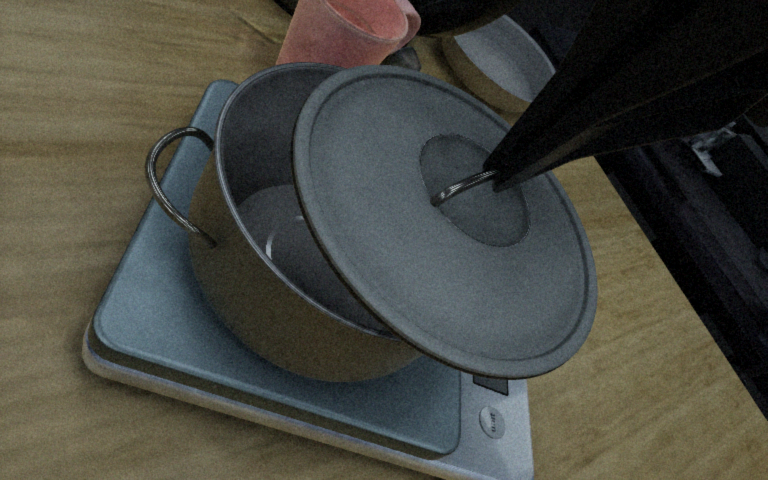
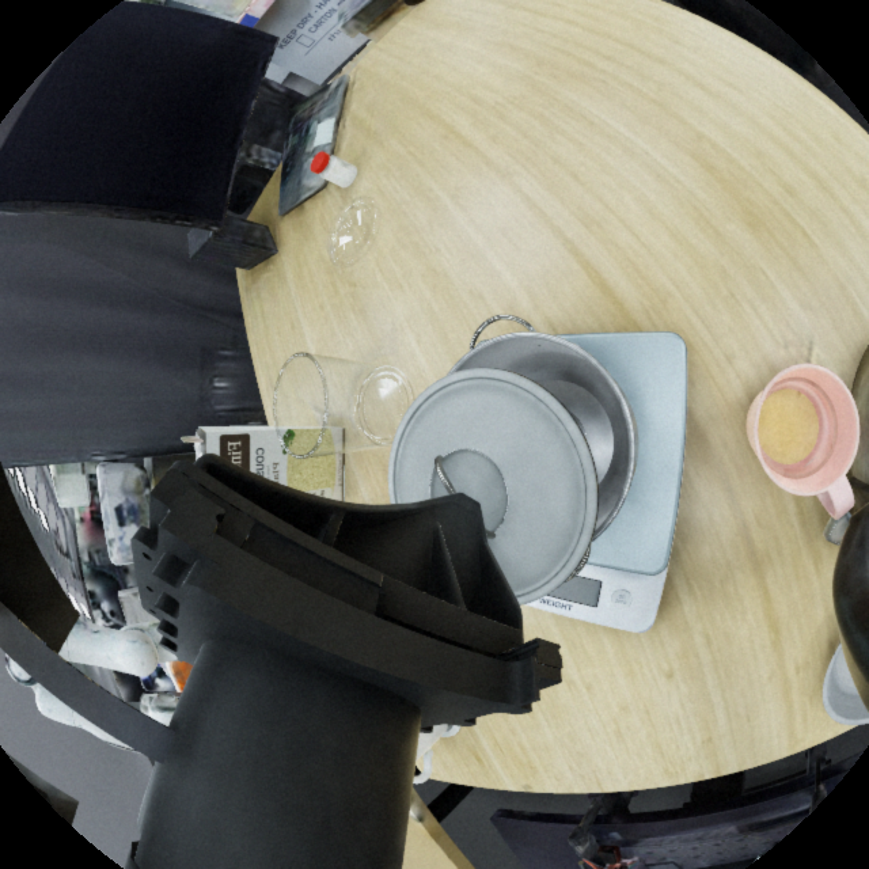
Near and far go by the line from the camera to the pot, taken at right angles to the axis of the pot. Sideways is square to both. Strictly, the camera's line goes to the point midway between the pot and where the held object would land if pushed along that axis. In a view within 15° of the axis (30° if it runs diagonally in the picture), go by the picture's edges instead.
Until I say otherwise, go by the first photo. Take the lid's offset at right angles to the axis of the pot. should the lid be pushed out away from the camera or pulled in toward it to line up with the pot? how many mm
pushed out away from the camera, 1 mm
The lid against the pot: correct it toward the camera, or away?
away
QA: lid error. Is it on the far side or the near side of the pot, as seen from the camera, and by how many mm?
Near side, 1 mm
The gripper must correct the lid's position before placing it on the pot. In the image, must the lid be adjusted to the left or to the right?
To the left
